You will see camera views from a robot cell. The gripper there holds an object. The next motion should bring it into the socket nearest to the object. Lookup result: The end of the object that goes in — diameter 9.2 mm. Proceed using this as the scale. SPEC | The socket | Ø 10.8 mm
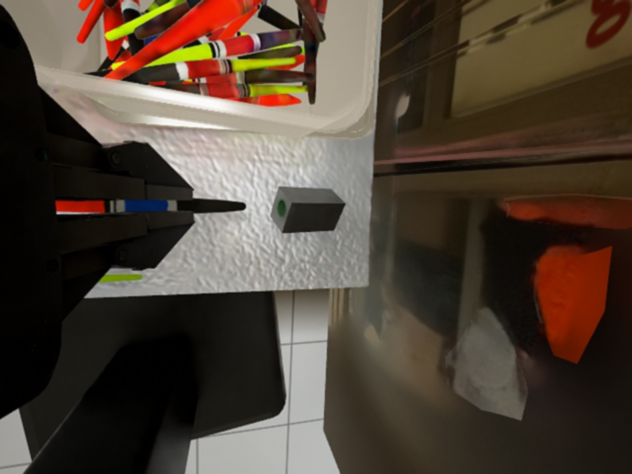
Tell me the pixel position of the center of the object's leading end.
(245, 206)
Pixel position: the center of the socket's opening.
(281, 208)
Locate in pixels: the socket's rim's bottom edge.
(281, 216)
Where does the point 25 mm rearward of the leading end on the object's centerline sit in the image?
(205, 206)
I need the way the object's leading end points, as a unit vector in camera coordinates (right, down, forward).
[0.76, -0.06, 0.64]
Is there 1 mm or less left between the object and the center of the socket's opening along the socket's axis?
no
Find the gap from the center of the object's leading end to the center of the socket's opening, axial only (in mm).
24.3
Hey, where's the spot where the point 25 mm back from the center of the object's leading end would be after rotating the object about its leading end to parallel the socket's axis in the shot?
(204, 206)
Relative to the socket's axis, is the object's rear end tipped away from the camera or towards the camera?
towards
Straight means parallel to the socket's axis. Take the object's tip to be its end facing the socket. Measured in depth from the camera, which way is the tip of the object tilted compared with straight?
Away from the camera
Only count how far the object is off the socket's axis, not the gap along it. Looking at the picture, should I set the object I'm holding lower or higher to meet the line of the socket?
lower
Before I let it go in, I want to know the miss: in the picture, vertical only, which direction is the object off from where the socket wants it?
Up
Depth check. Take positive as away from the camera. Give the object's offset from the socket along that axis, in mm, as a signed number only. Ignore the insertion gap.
+4.1
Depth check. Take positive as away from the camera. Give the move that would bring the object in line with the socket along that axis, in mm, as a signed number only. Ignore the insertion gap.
-4.1
